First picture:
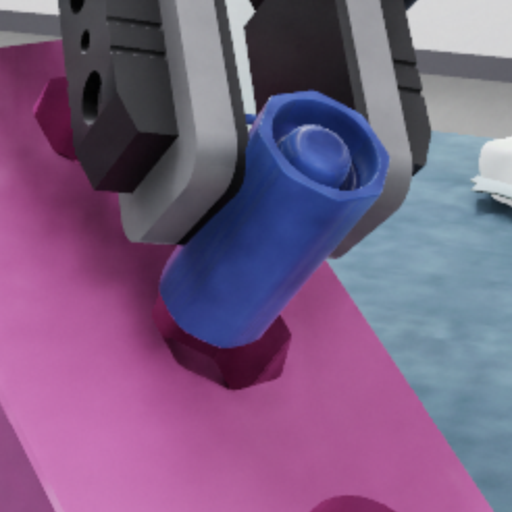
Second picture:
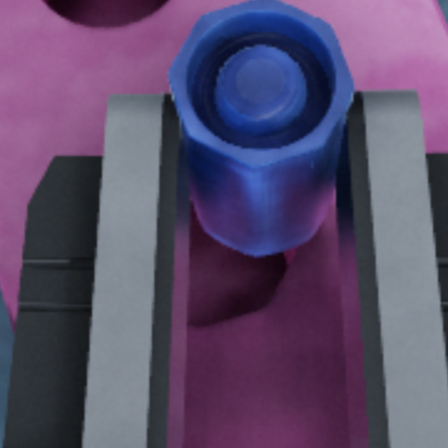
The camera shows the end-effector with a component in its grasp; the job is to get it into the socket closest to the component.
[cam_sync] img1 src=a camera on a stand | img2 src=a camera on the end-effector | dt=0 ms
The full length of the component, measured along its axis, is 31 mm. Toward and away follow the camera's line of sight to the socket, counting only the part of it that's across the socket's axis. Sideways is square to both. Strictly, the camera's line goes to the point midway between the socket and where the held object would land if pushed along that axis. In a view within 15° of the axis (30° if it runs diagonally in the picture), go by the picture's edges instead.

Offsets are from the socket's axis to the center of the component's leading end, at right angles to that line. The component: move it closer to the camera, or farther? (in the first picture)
Farther
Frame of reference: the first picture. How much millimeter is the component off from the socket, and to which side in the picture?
3.0 mm to the left
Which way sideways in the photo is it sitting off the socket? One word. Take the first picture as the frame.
left
